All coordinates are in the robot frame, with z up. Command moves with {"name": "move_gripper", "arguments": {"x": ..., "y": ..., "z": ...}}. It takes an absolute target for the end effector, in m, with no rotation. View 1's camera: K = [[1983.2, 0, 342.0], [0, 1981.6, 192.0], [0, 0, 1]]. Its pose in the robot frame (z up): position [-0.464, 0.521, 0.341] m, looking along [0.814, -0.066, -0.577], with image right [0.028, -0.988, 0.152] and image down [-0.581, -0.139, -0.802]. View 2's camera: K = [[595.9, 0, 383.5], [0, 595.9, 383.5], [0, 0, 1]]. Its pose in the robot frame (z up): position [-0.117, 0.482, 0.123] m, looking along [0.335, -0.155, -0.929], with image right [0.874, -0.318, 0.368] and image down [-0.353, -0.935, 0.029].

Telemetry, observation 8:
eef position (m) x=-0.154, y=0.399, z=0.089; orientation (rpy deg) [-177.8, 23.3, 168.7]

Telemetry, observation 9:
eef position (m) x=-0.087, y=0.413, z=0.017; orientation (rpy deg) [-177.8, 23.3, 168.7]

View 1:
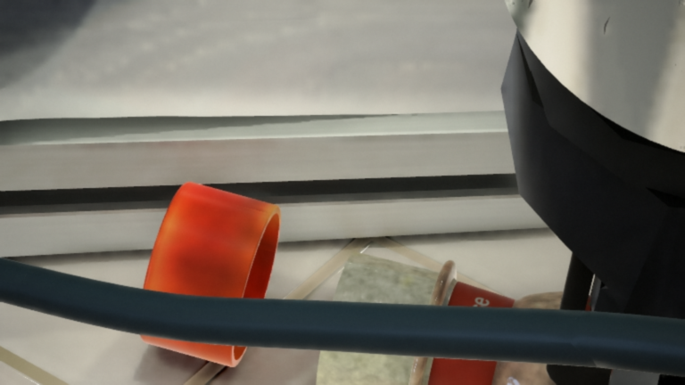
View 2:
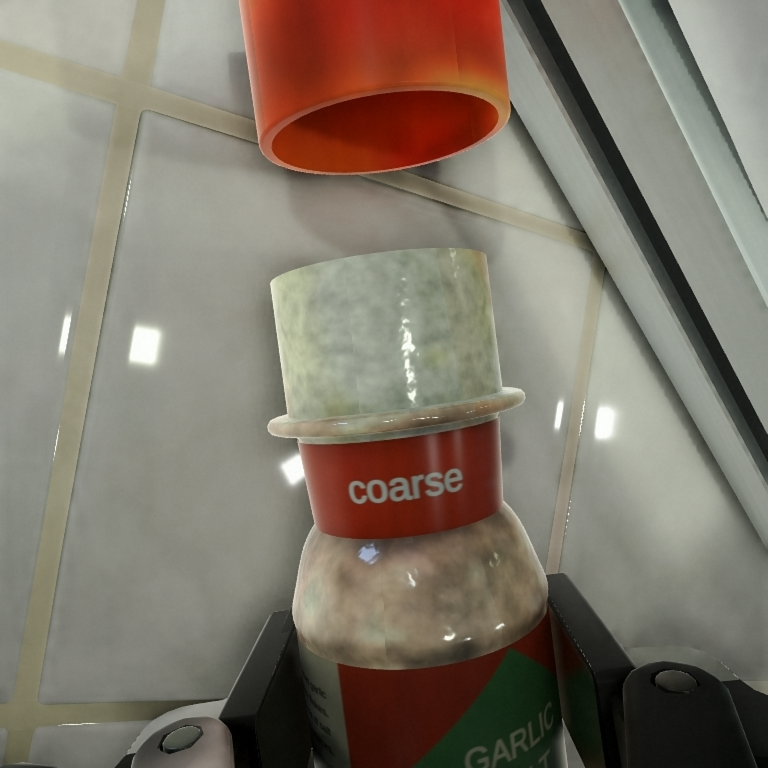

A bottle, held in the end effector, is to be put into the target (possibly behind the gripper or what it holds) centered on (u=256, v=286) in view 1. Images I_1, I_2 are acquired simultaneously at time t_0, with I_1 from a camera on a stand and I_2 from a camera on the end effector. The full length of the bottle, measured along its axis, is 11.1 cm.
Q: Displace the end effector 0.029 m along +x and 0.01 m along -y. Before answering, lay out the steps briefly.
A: Now at x=-0.087, y=0.413, z=0.017
Move by x=0.029, y=-0.010, z=0.000
x: -0.087 + 0.029 = -0.058
y: 0.413 - 0.010 = 0.403
z: 0.017 + 0.000 = 0.017
Answer: {"name": "move_gripper", "arguments": {"x": -0.058, "y": 0.403, "z": 0.017}}
